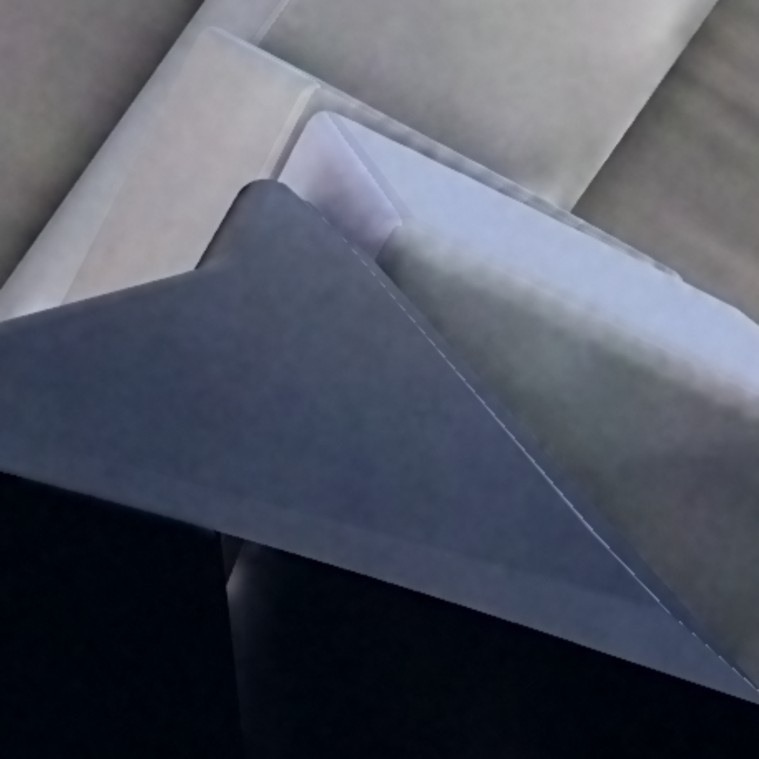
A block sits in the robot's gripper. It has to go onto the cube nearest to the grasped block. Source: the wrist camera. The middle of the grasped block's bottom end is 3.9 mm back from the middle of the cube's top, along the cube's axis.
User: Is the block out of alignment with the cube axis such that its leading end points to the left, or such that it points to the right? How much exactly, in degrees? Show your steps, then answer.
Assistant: Leading end at (424, 431)
10 mm back along its center line: (455, 495)
If it were straight, that would be at (486, 496)
The difference has a component of 30.4 px to the left
At about 17.77 px/mm, that's 30.4 / 17.77 = 1.7 mm
Its tail end leans asin(1.7 / 10) = 10° that way, so its leading end points to the right
Final answer: Right, 10°
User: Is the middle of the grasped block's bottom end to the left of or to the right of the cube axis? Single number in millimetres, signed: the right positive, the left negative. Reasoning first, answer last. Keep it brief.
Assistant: Leading end at (424, 431), cube at (408, 402)
Gap along the axis ≈ 3.9 mm
Pushed straight on, it lands at (403, 409)
Its miss has a component of 5.2 px to the left
Scale that way ≈ 15.74 px/mm
Offset = 5.2 / 15.74 = 0.3 mm
Final answer: -0.3
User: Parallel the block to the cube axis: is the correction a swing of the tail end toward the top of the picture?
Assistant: No
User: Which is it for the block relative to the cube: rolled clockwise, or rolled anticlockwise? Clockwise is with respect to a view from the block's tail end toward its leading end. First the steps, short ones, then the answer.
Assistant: Across its leading end, its midline runs from (310, 645) to (543, 210)
Matched to the cube, that would run from (304, 642) to (548, 213)
So it's rolled about 2° anticlockwise
Final answer: Anticlockwise
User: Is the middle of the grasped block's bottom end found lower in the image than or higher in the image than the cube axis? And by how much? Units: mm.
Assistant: Lower, 0.4 mm
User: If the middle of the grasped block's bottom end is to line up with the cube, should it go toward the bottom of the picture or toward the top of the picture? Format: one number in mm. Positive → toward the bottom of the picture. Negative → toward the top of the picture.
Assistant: -0.4
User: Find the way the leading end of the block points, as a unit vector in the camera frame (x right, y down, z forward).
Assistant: [-0.21, -0.24, 0.95]
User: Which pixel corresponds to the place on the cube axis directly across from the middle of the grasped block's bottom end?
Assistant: (430, 424)
